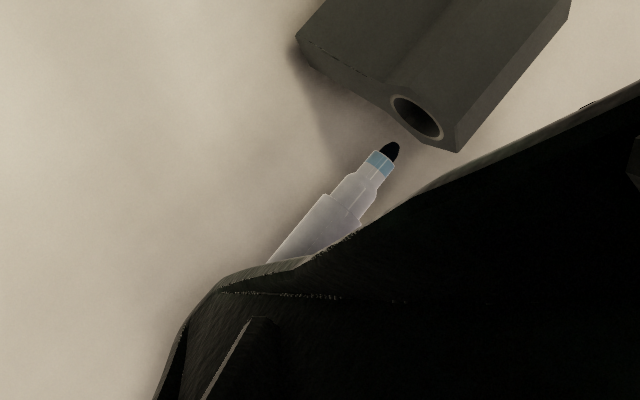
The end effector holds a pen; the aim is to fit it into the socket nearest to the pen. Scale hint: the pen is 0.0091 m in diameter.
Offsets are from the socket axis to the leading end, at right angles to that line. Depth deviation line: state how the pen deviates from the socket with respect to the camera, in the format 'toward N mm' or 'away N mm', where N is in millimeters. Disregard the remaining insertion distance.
away 2.5 mm

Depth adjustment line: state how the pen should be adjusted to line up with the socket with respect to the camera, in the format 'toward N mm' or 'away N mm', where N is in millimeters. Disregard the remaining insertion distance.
toward 2.5 mm

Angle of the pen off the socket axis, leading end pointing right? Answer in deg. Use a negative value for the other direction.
0

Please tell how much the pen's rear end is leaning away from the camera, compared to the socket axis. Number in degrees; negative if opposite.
0

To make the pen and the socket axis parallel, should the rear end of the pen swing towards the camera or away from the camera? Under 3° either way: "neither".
neither

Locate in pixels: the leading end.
[396, 143]

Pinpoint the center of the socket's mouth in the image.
[416, 117]

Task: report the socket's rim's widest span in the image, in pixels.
57

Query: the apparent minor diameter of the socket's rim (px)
20

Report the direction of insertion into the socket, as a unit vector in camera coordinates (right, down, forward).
[0.64, -0.76, 0.10]

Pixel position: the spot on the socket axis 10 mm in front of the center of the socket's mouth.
[382, 158]

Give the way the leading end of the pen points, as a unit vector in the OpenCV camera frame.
[0.64, -0.76, 0.10]

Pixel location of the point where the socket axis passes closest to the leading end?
[398, 139]

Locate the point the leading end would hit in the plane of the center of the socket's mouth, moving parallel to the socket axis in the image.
[414, 122]
